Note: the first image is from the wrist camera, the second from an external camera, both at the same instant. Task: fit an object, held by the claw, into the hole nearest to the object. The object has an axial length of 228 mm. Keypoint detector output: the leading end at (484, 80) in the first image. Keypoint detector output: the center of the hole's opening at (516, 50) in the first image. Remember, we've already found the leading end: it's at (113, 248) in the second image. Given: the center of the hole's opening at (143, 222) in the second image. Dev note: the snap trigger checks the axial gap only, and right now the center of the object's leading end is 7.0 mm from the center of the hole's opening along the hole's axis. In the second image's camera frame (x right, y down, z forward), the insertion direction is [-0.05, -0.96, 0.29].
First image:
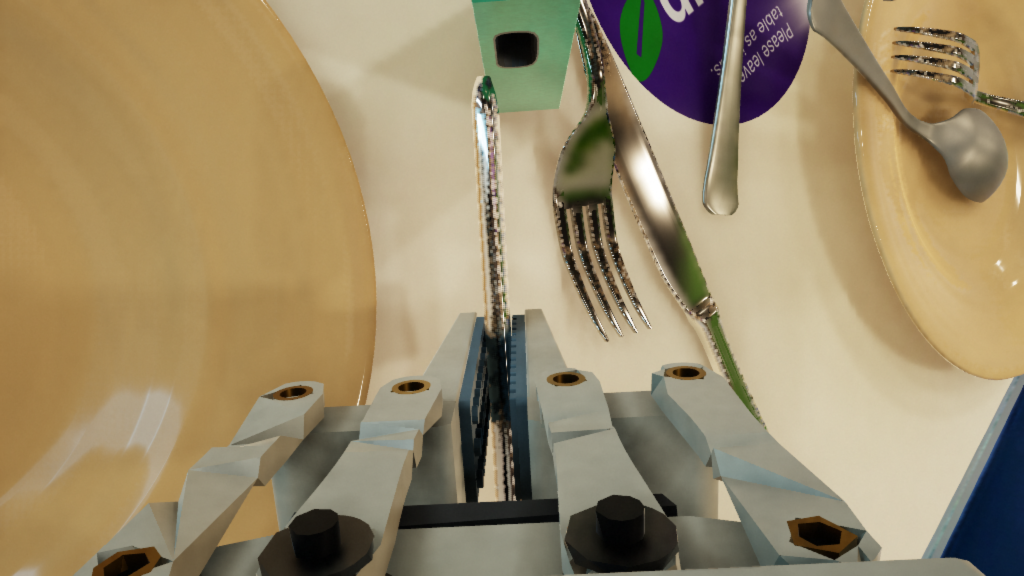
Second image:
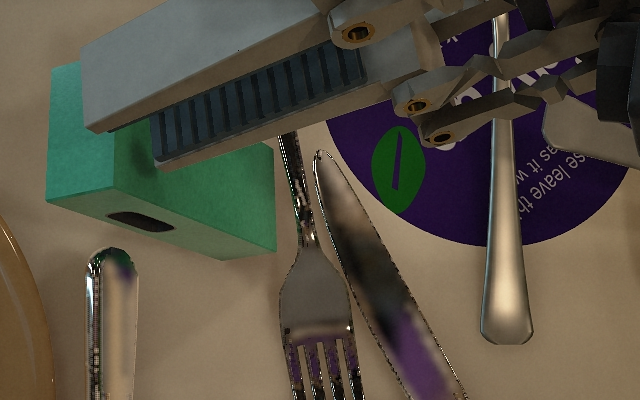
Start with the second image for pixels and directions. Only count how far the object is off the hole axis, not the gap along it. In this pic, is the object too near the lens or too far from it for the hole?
Too far
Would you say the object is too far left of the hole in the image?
Yes
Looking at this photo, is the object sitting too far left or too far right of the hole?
It's sitting too far left.
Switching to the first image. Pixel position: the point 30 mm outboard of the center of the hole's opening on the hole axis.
(525, 181)
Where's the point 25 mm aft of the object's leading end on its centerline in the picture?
(490, 191)
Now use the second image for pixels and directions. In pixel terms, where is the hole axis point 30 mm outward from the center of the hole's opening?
(141, 331)
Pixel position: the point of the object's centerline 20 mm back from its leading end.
(111, 321)
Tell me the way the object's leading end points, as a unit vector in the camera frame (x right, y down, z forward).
[-0.04, -0.96, 0.27]
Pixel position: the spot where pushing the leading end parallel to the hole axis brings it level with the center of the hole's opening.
(114, 224)
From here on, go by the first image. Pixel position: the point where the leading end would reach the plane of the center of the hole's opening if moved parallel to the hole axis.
(482, 49)
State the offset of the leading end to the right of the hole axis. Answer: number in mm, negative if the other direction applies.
-7.8
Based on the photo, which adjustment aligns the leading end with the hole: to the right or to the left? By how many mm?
7.8 mm right
